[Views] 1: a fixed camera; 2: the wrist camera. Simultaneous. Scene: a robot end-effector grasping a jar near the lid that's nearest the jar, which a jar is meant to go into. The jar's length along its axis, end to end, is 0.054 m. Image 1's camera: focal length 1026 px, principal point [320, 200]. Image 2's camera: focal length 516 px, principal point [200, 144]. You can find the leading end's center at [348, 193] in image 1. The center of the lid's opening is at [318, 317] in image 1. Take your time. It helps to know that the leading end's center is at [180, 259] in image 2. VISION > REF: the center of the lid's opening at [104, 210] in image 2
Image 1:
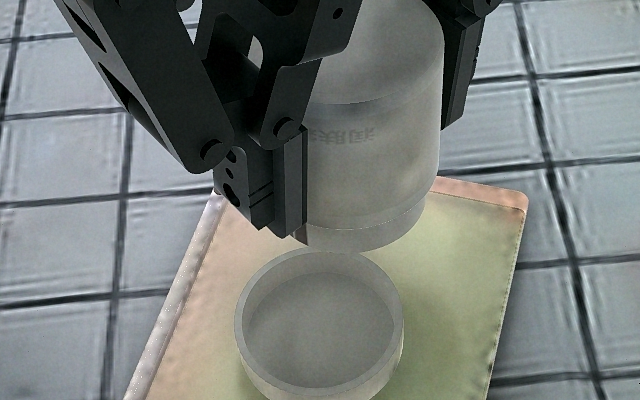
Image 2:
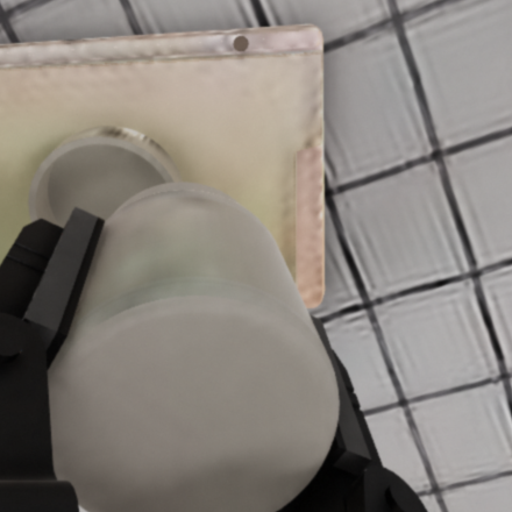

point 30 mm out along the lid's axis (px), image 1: [310, 259]
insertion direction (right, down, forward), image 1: [0.07, 0.57, 0.82]
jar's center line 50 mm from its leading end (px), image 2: [190, 411]
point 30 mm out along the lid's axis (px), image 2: [76, 262]
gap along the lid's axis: 25.5 mm
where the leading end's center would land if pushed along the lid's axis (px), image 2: [188, 216]
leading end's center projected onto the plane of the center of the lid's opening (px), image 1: [351, 244]
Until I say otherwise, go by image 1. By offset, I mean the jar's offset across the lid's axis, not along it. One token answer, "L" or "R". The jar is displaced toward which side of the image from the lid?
R
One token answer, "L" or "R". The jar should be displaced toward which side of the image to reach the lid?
L
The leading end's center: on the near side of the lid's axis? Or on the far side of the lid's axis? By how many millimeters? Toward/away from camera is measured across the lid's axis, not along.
far side, 22.6 mm
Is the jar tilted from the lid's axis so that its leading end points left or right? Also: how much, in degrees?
left, 1°
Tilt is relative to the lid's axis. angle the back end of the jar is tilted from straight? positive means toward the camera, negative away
-7°
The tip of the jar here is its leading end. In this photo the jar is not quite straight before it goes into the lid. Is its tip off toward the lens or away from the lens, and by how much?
Toward the lens, 7°
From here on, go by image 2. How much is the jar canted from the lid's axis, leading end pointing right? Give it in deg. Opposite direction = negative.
-6
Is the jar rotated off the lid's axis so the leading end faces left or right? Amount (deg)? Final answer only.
left, 6°
